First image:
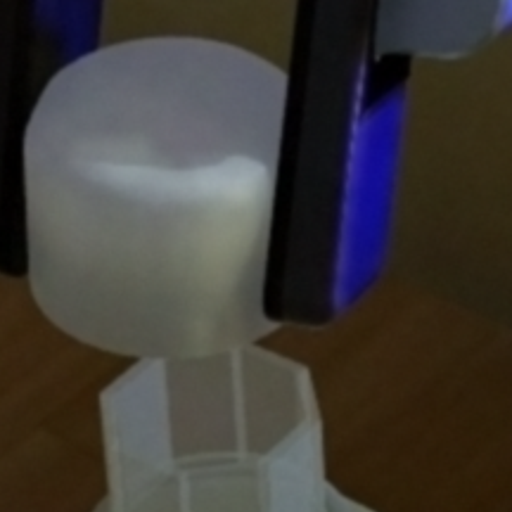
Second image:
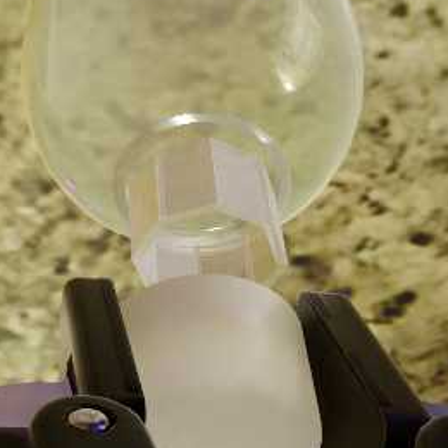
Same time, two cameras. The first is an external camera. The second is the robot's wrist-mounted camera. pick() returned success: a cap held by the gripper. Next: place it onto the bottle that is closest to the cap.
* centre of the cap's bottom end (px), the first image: (173, 270)
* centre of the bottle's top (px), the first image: (209, 406)
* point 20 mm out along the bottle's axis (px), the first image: (199, 243)
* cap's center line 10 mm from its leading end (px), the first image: (169, 187)
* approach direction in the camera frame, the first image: [0.05, 0.83, 0.55]
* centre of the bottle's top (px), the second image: (209, 262)
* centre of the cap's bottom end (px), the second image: (199, 346)
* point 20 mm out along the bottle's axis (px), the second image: (221, 363)
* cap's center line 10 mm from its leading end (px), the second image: (207, 403)
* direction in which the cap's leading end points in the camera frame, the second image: [0.05, -0.61, 0.79]
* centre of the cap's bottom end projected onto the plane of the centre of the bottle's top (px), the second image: (191, 263)
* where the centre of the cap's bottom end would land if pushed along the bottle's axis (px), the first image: (182, 405)

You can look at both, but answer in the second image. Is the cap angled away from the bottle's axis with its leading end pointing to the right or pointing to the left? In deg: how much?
1 deg left

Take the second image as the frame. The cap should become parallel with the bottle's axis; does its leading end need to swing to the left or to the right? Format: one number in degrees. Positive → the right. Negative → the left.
1

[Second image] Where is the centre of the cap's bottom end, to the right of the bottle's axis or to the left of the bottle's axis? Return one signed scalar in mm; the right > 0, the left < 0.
-2.7

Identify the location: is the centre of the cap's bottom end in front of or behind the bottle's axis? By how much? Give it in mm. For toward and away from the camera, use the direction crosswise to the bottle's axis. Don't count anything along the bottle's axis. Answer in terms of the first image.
0.4 mm behind
